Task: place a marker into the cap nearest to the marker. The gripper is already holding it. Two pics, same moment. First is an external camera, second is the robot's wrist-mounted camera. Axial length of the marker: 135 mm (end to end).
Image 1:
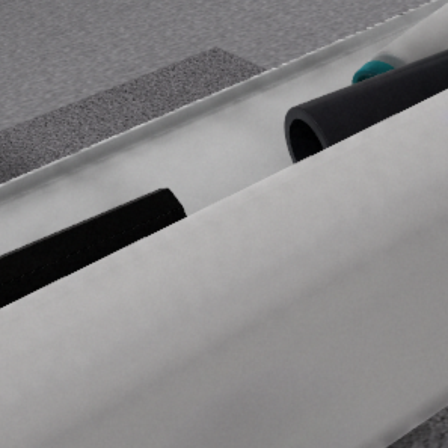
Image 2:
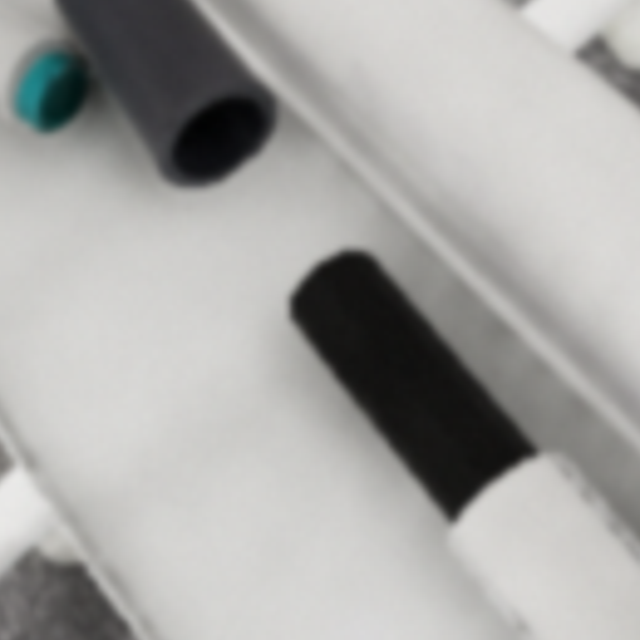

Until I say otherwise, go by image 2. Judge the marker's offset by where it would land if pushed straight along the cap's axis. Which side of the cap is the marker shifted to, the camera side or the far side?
The far side, 1.7 mm.

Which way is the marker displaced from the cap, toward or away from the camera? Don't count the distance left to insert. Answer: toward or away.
away
